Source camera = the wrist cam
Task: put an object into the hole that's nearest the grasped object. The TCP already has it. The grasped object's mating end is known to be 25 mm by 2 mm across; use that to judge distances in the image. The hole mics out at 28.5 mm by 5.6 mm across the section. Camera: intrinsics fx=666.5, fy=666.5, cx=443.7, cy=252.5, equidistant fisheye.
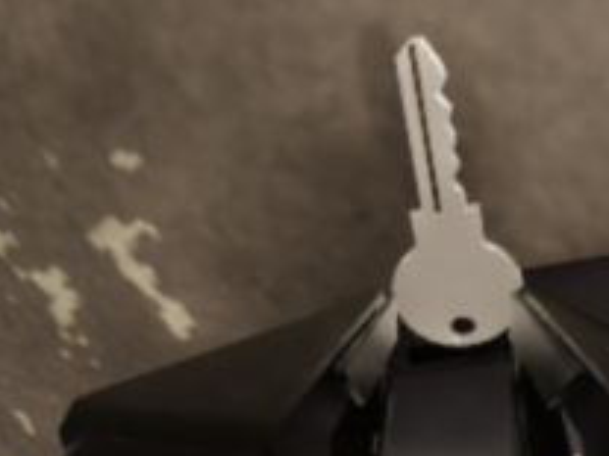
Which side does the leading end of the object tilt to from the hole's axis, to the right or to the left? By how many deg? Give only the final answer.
left, 4 degrees

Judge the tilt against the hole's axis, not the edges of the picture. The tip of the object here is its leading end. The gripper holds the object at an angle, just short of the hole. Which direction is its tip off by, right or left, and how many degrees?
Left, 4 degrees

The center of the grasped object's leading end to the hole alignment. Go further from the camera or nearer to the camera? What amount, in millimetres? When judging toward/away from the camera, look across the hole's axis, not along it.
further, 7.4 mm

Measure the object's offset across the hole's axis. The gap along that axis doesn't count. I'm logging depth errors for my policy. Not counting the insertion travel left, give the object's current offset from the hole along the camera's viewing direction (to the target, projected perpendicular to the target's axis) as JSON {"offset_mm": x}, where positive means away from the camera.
{"offset_mm": -7.4}

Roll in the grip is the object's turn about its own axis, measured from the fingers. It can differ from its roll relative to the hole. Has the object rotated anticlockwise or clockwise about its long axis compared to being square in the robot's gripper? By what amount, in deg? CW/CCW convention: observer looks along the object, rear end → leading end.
clockwise, 1 degree

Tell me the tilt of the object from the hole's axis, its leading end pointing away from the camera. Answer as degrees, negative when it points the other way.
-6

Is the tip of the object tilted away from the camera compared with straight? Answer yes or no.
no
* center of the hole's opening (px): x=468, y=347
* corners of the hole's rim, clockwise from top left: x=405, y=348, x=532, y=329, x=534, y=346, x=404, y=366
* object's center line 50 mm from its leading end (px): x=425, y=103
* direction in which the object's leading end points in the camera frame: [0.15, 0.86, 0.49]
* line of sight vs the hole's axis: 46 degrees

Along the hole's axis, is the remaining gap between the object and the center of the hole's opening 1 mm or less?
no
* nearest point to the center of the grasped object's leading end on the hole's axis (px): x=461, y=320
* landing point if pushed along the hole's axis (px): x=473, y=371
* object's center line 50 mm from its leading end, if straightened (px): x=407, y=118
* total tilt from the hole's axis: 7 degrees
